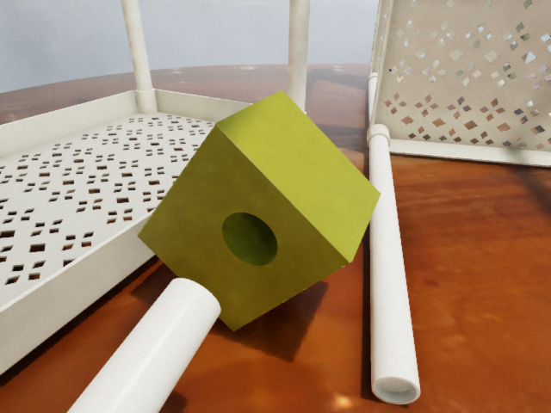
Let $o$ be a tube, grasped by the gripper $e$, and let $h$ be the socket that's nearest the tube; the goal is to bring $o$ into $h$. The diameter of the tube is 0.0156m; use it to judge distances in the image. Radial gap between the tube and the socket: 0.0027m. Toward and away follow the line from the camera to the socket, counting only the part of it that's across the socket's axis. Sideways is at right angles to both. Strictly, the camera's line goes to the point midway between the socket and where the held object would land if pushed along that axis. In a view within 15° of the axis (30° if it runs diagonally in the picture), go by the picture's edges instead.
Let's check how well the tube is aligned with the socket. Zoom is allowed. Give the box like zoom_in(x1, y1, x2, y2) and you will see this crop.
zoom_in(30, 113, 330, 413)
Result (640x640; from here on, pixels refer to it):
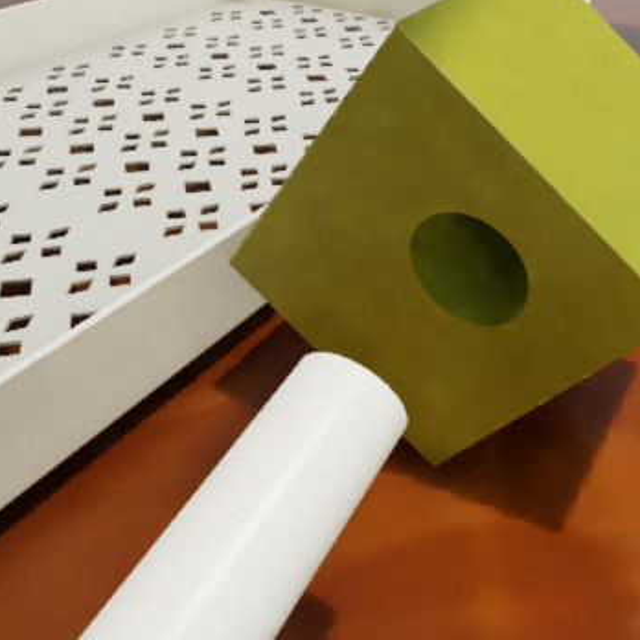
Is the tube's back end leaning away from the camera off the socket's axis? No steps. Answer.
Yes
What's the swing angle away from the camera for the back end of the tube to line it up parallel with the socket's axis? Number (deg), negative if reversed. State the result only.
-8
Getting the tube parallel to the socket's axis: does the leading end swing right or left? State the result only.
Right
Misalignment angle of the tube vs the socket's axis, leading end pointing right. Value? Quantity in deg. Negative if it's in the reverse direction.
-6
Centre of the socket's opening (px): (467, 271)
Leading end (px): (354, 393)
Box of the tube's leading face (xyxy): [302, 350, 408, 433]
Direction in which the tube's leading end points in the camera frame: [0.40, -0.61, 0.68]
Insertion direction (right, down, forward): [0.42, -0.46, 0.78]
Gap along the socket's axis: 29.1 mm
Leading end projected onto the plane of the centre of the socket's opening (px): (465, 270)
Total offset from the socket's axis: 0.4 mm
